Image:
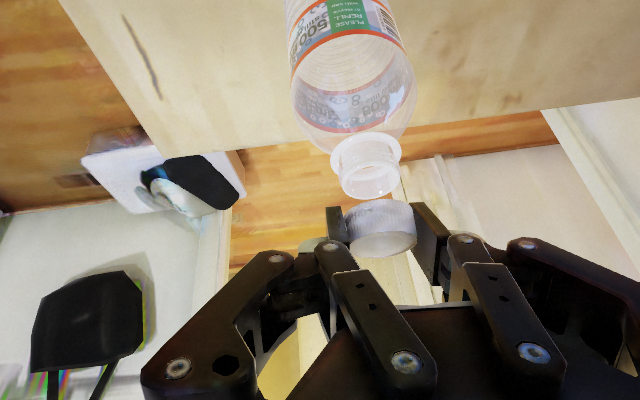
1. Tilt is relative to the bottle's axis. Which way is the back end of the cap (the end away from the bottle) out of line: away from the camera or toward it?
Away from the camera
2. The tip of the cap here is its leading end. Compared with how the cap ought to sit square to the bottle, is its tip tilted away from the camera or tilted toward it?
Toward it
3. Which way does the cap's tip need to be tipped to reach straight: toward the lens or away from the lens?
Away from the lens, by 5°.
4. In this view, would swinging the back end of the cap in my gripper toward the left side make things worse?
Yes
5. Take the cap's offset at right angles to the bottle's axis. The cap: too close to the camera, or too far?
Too far
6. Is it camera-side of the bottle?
No.
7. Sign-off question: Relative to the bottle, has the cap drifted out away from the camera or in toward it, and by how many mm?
Out away from the camera, 12 mm
